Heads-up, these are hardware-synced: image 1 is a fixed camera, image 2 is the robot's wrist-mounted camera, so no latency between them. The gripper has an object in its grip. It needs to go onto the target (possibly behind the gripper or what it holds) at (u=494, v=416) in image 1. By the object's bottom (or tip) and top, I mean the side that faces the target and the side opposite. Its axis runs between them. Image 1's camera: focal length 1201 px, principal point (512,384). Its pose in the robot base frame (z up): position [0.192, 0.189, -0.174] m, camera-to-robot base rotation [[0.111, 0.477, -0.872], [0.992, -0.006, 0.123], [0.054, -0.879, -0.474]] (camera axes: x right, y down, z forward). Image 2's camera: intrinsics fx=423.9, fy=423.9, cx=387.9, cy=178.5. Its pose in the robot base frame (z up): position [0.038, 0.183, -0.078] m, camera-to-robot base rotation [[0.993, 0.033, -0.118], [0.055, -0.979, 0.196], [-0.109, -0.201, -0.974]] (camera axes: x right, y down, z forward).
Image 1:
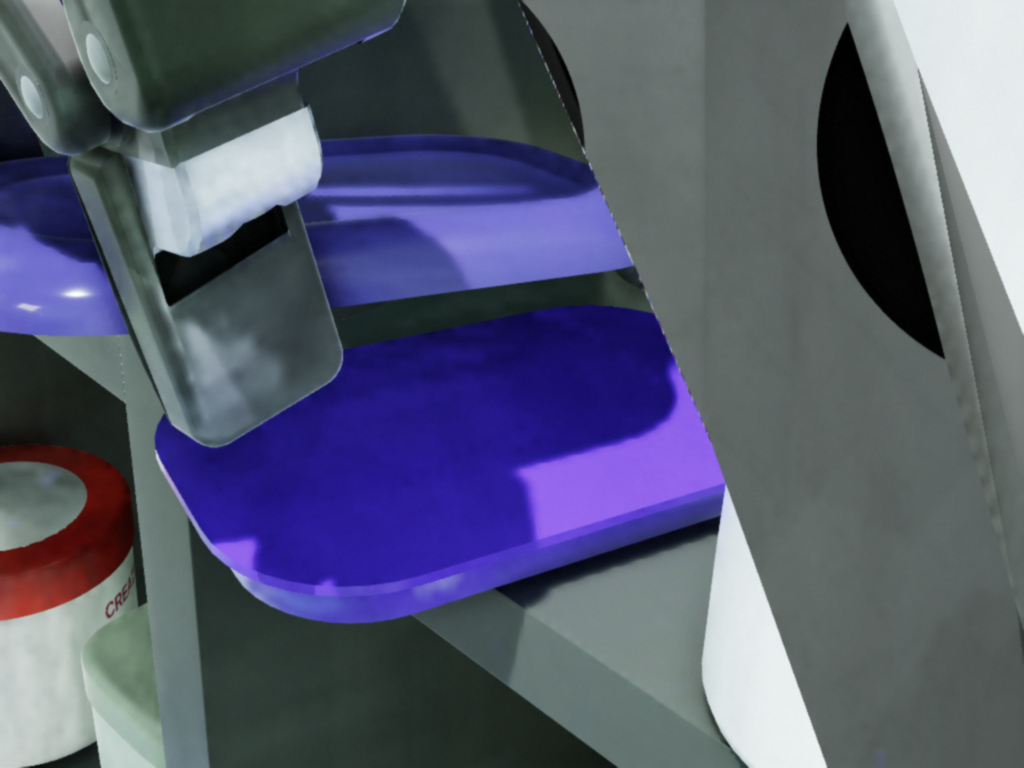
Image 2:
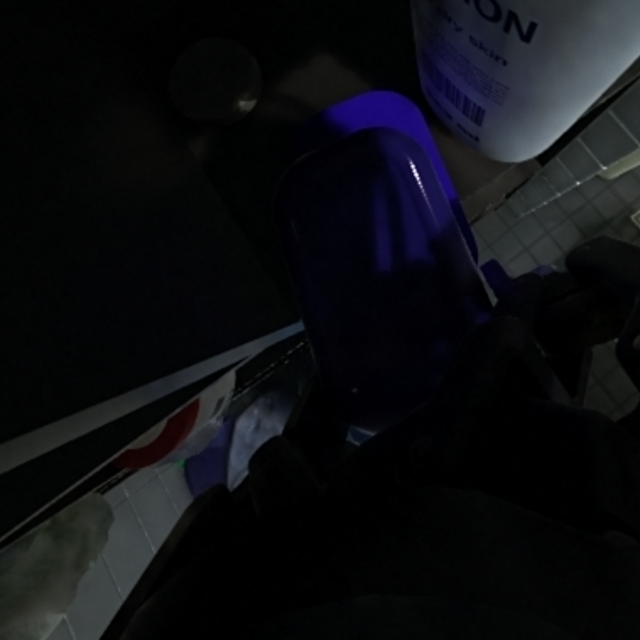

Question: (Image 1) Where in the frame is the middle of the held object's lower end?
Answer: (304,233)

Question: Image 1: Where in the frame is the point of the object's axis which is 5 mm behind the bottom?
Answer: (304,201)

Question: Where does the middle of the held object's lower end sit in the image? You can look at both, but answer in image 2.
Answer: (378,269)

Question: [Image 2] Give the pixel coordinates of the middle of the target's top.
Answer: (381,201)

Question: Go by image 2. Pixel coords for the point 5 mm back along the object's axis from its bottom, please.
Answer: (375,269)

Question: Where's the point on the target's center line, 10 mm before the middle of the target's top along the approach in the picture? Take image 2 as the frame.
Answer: (378,198)

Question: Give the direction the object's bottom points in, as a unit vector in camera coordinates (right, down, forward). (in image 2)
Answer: [0.22, 0.21, 0.95]

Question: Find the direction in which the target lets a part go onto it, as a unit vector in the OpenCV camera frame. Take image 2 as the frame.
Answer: [0.11, 0.20, 0.97]

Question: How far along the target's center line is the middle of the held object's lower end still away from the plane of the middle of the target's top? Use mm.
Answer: 35.9 mm

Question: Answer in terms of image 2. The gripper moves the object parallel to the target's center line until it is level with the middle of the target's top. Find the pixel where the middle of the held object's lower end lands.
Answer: (388,268)

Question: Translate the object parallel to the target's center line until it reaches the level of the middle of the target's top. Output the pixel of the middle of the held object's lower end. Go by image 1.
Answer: (310,434)

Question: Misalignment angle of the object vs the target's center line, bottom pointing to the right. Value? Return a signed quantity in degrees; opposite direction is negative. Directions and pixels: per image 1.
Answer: 0

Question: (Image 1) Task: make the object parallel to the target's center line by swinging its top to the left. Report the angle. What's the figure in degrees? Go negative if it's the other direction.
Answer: 0

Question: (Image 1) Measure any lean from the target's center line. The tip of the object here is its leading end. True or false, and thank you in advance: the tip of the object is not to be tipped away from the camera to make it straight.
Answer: False

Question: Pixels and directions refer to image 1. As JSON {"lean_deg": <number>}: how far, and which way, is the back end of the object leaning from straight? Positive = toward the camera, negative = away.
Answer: {"lean_deg": -6}

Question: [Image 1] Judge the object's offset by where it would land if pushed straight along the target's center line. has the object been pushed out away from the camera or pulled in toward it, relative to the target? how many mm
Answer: pulled in toward the camera, 6.7 mm

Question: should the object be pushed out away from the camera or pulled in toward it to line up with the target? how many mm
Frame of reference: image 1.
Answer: pushed out away from the camera, 6.7 mm

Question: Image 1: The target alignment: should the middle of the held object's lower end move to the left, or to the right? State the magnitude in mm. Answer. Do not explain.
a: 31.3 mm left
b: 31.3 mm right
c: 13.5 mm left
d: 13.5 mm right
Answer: b

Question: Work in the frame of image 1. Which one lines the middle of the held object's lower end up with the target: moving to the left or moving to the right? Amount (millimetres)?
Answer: Right, 31.3 mm

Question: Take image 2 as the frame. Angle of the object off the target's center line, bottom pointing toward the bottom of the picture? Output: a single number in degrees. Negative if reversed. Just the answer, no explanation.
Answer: 1

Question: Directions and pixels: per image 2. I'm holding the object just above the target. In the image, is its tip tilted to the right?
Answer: Yes

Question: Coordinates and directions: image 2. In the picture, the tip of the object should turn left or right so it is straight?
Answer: left
